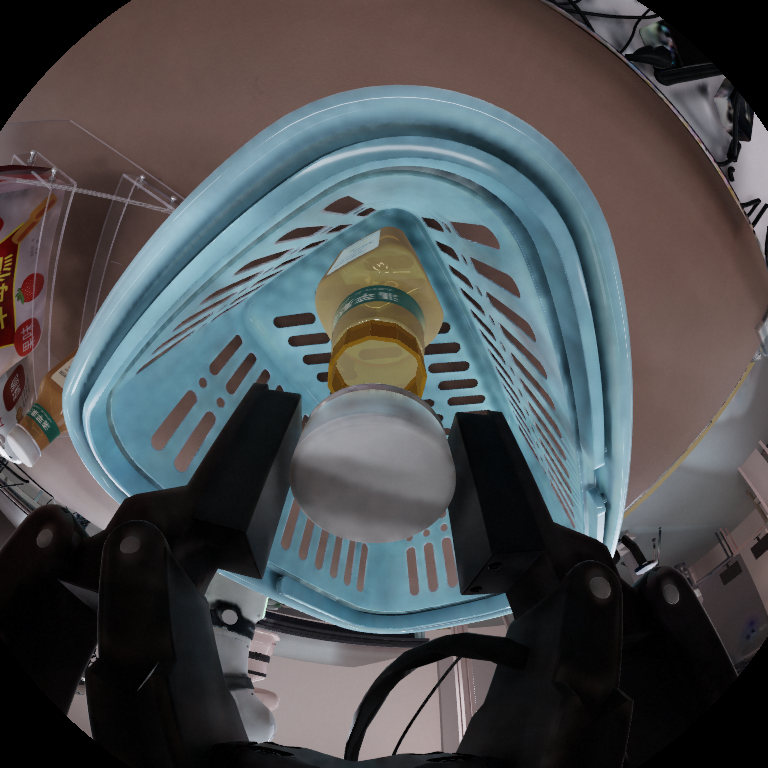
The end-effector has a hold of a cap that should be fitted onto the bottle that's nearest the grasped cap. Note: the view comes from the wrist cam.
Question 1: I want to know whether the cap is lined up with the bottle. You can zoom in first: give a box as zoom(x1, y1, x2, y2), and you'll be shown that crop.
zoom(230, 280, 480, 530)
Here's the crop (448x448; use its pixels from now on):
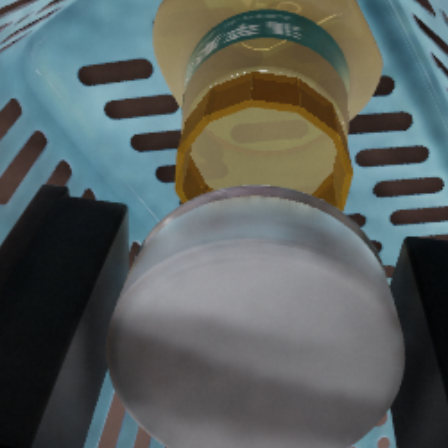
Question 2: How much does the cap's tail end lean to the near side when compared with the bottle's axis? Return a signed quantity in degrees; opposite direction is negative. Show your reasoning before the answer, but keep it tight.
Leading end at (257, 305)
10 mm back along its center line: (255, 346)
If it were straight, that would be at (255, 357)
The difference has a component of 9.7 px to the near side
At about 4.65 px/mm, that's 9.7 / 4.65 = 2.1 mm
Its tail end leans asin(2.1 / 10) = 12° that way, so its leading end points to the far side
=> 12
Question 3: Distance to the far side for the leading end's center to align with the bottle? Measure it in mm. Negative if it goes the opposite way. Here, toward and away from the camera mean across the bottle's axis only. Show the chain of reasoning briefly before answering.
Leading end at (257, 305), bottle at (262, 181)
Gap along the axis ≈ 27.4 mm
Pushed straight on, it lands at (262, 200)
Its miss has a component of 19.0 px to the far side
Scale that way ≈ 4.47 px/mm
Offset = 19.0 / 4.47 = 4.3 mm
=> -4.3
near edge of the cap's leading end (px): (263, 183)
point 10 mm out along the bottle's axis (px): (261, 213)
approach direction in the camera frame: [0.00, -0.55, 0.83]
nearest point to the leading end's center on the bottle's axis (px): (258, 285)
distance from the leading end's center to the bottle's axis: 4.2 mm
